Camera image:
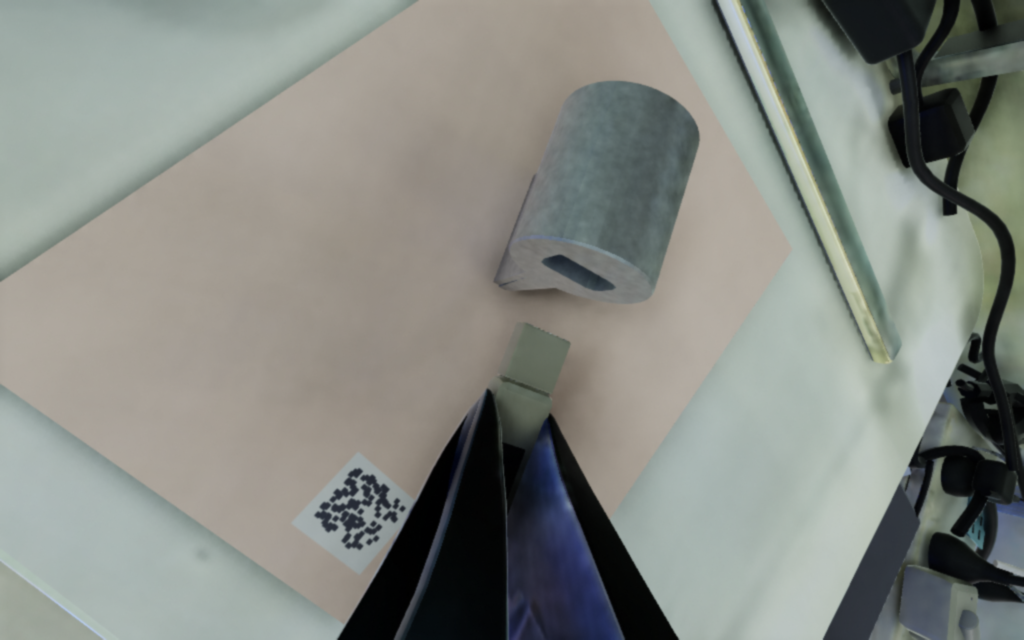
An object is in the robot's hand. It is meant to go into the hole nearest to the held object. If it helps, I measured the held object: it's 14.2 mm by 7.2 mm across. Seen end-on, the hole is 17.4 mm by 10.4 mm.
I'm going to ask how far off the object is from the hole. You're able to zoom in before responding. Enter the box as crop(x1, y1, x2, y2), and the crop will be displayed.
crop(380, 170, 680, 470)
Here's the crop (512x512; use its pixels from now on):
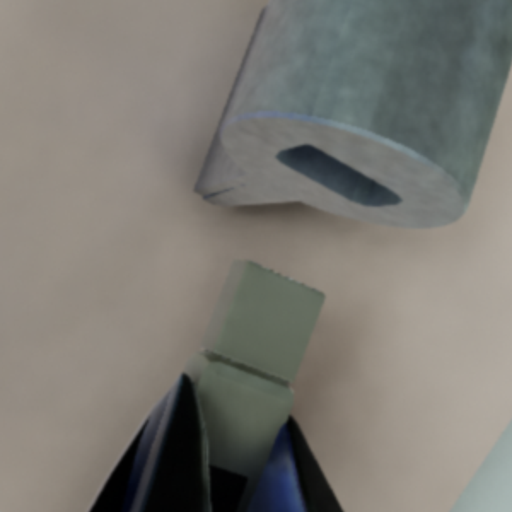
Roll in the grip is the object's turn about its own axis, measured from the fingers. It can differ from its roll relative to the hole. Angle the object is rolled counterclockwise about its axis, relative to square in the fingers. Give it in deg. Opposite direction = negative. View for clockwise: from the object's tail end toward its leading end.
-1
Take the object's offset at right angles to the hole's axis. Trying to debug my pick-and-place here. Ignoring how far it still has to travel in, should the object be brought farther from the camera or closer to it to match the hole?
Farther
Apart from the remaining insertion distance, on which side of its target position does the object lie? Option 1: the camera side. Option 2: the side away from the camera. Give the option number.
1
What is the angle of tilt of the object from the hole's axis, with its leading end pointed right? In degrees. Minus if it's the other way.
2
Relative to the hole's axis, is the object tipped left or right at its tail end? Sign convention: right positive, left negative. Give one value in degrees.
-2
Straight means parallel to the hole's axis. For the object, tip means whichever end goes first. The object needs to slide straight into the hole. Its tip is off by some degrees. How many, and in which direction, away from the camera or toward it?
5 degrees, toward the camera.
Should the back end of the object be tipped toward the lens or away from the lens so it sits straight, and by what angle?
Toward the lens, 5°
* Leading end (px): (280, 275)
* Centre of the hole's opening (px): (338, 178)
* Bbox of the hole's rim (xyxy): [276, 144, 402, 206]
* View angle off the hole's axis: 71 deg
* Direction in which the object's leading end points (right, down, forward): [0.36, -0.93, 0.10]
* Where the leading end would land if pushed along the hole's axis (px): (319, 163)
